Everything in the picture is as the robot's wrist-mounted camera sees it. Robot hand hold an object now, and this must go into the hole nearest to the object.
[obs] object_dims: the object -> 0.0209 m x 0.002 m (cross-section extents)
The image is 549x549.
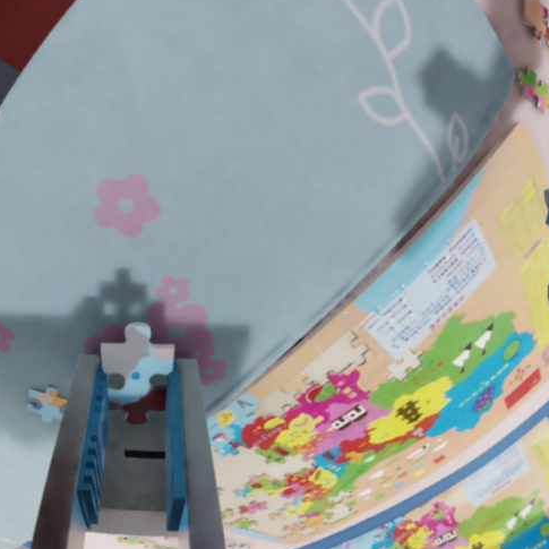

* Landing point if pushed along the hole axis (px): (136, 458)
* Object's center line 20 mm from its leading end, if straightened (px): (136, 383)
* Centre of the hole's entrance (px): (152, 454)
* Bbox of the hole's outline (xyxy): [124, 449, 181, 459]
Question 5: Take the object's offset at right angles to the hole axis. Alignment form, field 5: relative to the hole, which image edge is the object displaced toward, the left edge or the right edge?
Left edge
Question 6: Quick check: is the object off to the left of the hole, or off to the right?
It's off to the left.
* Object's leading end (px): (136, 423)
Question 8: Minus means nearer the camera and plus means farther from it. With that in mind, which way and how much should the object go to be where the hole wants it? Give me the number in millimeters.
+2 mm
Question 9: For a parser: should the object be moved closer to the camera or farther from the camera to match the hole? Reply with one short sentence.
It should be moved farther from the camera.
